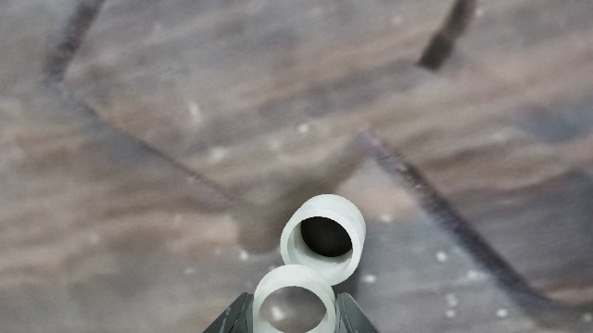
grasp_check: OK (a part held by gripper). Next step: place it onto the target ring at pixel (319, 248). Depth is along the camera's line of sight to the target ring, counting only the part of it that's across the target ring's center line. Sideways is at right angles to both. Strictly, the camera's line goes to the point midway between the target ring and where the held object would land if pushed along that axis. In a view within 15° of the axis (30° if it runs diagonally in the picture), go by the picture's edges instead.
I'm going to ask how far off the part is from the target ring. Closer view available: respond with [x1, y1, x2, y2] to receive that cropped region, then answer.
[170, 93, 410, 333]
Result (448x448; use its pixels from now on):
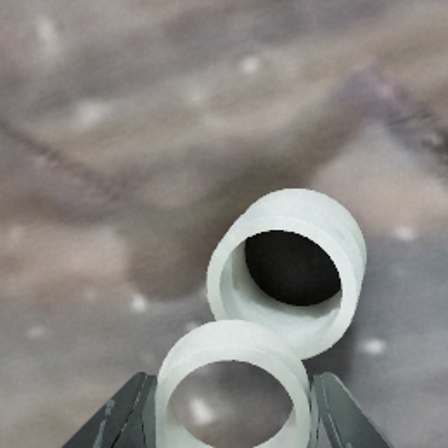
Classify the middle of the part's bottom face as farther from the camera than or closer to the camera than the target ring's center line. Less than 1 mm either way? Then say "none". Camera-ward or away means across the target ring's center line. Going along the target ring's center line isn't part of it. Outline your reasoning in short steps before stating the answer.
Leading end at (233, 392), target ring at (280, 289)
Gap along the axis ≈ 3.2 mm
Pushed straight on, it lands at (237, 382)
Its miss has a component of 102.3 px farther from the camera
Scale that way ≈ 6.63 px/mm
Offset = 102.3 / 6.63 = 15.4 mm
Final answer: farther
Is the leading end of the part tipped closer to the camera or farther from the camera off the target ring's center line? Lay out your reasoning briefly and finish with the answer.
Leading end at (233, 392)
10 mm back along its center line: (230, 421)
If it were straight, that would be at (217, 424)
The difference has a component of 7.2 px closer to the camera
At about 6.97 px/mm, that's 7.2 / 6.97 = 1.0 mm
Its rear end leans asin(1.0 / 10) = 6° that way, so its leading end points farther from the camera
Final answer: farther
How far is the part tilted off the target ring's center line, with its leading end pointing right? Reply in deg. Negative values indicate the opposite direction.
-8
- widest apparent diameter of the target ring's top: 154 px
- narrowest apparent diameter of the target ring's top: 142 px
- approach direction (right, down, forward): [0.19, -0.19, 0.96]
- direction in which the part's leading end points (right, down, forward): [0.03, -0.16, 0.99]
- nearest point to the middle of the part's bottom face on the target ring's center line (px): (276, 297)
